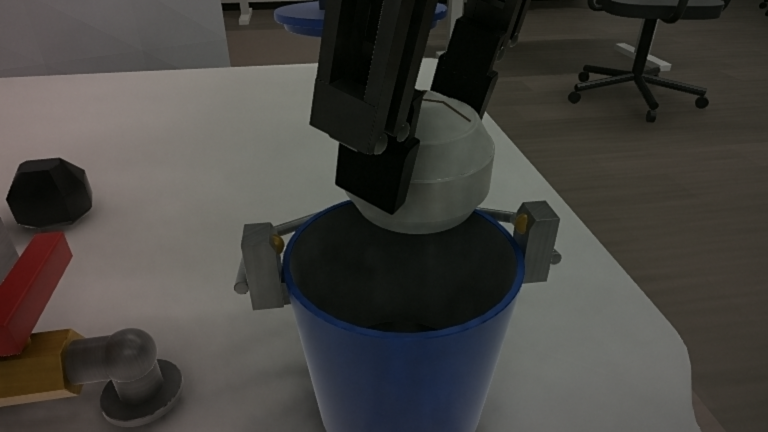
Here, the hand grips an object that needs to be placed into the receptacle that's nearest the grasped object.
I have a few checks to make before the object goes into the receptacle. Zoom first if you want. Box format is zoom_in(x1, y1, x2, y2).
zoom_in(190, 42, 580, 432)
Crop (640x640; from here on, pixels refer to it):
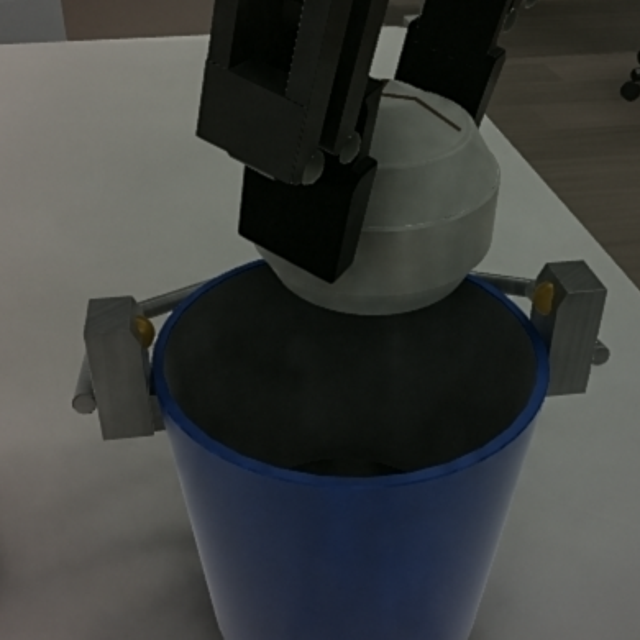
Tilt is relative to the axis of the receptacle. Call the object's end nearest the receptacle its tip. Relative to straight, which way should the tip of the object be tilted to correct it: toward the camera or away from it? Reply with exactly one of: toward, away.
toward
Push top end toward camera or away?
away
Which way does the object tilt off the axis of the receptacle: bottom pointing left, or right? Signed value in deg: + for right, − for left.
0
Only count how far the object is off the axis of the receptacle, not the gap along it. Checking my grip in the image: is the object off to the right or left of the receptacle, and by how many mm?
Right, 3 mm
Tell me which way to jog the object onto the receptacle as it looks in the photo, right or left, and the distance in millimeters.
Left, 3 millimeters
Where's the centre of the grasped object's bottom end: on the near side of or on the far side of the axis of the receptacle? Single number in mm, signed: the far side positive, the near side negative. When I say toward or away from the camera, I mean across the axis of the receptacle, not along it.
25
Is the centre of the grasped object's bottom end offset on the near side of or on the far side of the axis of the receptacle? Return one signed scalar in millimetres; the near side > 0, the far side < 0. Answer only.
-25
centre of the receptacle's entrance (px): x=349, y=343
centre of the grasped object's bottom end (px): x=369, y=260
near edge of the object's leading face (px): x=368, y=320
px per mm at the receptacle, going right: 5.9
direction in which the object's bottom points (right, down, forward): [0.00, 0.81, 0.58]
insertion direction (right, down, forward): [0.00, 0.84, 0.54]
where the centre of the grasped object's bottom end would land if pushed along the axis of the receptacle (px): x=369, y=266
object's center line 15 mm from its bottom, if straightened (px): x=371, y=189
